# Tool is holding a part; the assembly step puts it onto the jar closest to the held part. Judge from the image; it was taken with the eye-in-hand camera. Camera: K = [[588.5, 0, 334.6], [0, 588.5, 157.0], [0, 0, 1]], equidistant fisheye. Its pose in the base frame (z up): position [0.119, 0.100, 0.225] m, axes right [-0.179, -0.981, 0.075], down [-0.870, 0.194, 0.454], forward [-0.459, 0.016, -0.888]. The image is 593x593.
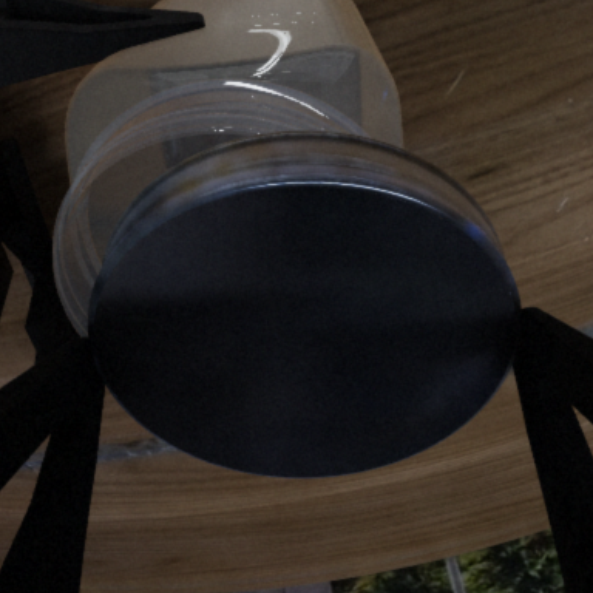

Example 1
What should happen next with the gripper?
Shift the part 15.7 mm left and 1.9 mm closer to the camera. Then slide it straight on.
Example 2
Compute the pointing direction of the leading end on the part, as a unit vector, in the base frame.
[0.02, -0.02, -1.00]
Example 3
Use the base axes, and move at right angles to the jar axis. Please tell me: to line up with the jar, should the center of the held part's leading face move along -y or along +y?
+y
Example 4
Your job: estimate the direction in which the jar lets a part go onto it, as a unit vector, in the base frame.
[0.00, 0.00, -1.00]
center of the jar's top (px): (230,297)
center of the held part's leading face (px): (304,315)
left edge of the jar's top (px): (53,285)
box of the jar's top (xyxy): [52, 128, 415, 412]
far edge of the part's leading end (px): (295,432)
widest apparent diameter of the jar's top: 364 px
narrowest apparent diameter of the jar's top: 282 px
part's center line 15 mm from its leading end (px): (306,368)
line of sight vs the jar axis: 41°
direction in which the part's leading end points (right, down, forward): [-0.06, -0.47, 0.88]
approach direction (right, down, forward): [-0.08, -0.45, 0.89]
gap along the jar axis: 2.7 mm
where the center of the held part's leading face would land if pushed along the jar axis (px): (304,307)
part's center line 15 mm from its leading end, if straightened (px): (307,367)
